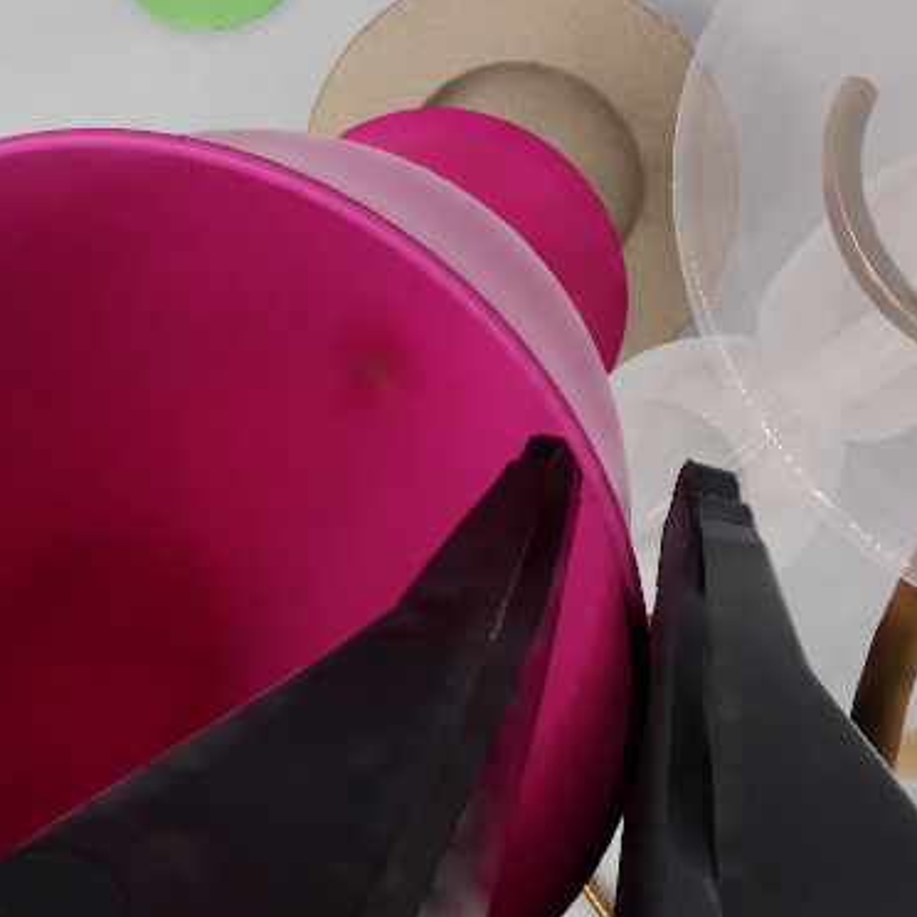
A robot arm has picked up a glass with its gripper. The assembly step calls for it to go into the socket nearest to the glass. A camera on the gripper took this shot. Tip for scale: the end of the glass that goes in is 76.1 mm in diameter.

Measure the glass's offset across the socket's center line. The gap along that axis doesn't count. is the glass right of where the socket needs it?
no
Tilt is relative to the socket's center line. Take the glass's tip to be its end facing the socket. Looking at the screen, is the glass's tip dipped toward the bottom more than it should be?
Yes
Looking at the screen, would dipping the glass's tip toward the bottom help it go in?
No
